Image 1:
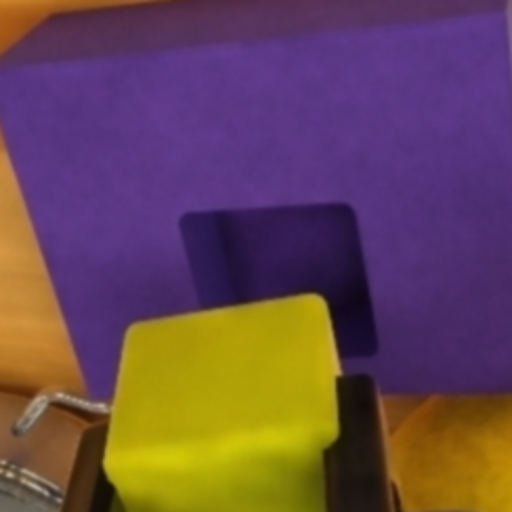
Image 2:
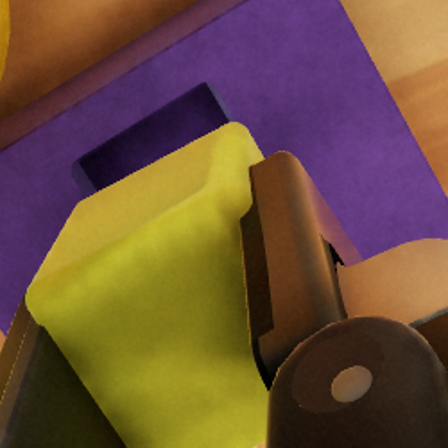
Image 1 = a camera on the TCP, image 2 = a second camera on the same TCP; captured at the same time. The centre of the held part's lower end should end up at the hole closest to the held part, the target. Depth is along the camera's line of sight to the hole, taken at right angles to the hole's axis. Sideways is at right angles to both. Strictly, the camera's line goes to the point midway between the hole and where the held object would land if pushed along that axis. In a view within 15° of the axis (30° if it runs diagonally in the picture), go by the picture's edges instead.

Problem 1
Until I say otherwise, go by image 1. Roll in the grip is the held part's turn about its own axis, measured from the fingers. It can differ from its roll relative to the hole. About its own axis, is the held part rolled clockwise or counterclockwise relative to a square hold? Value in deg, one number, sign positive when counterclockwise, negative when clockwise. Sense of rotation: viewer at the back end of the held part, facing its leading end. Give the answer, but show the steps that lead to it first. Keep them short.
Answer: Across its leading end, its midline runs from [150, 394] to [339, 363]
Square in the fingers, that would run from [151, 396] to [338, 361]
So it's rolled about 2° clockwise
So: -2
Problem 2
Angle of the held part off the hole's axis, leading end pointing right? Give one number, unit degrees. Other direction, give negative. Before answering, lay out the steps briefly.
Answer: Leading end at [243, 379]
20 mm back along its center line: [241, 477]
If it were straight, that would be at [207, 470]
The difference has a component of 34.5 px right
At about 7.5 px/mm, that's 34.5 / 7.5 = 4.6 mm
Its back end leans asin(4.6 / 20) = 13° that way, so its leading end points left
So: -13
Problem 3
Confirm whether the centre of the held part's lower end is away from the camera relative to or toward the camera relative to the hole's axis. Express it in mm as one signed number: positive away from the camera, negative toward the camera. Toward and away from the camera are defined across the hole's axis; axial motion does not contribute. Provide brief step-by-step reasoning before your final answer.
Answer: Image 1: leading end at [243, 379], hole at [279, 286]
Image 2: leading end at [203, 241], hole at [180, 190]
Let g be the gap along the axis, d the offset away from image 1's camera, and s the offset to the right in image 1
s ≈ 0.2 mm
In image 1 it looks 14.8 mm out along the axis: 0.58 g + 0.81 d = 14.8
In image 2 it looks 8.2 mm out along the axis: 0.34 g - 0.87 d - 0.35 s = 8.2
Solving: g = 25.1 mm, d = 0.3 mm
So: 0.3
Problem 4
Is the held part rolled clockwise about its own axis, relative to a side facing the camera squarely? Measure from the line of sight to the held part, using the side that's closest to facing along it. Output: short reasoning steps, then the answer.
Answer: Across its leading end, its midline runs from [150, 394] to [339, 363]
Square to the camera, that would run from [147, 377] to [340, 380]
So it's rolled about 13° counterclockwise
So: no
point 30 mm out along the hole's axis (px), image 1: [234, 397]
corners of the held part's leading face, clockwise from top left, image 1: [124, 318], [322, 285], [354, 434], [173, 462]
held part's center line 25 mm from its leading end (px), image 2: [190, 332]
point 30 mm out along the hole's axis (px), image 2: [210, 257]
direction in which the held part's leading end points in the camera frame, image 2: [0.12, -0.19, 0.97]
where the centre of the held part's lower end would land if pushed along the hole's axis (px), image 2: [179, 188]
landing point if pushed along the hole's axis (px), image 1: [280, 288]
